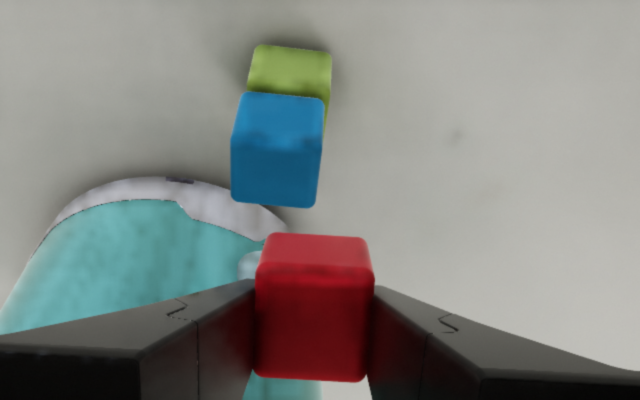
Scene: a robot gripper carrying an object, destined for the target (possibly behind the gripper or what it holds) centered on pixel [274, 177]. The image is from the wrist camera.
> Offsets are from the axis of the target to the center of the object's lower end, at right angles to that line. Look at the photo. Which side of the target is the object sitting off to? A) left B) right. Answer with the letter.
B

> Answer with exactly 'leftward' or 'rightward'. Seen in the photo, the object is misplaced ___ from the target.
rightward

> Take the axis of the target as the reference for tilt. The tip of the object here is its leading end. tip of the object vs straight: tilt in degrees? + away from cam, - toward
+28.8°

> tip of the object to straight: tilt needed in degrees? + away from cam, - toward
-28.8°

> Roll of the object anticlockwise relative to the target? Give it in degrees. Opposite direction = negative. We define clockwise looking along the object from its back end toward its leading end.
3.2

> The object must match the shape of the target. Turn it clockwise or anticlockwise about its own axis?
Clockwise

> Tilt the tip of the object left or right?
Left

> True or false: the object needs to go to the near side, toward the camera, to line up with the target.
True

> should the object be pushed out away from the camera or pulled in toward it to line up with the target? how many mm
pulled in toward the camera, 1 mm
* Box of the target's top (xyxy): [230, 139, 321, 211]
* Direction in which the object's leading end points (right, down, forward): [0.01, -0.24, 0.97]
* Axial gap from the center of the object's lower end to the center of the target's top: 37 mm
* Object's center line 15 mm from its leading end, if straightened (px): (311, 332)
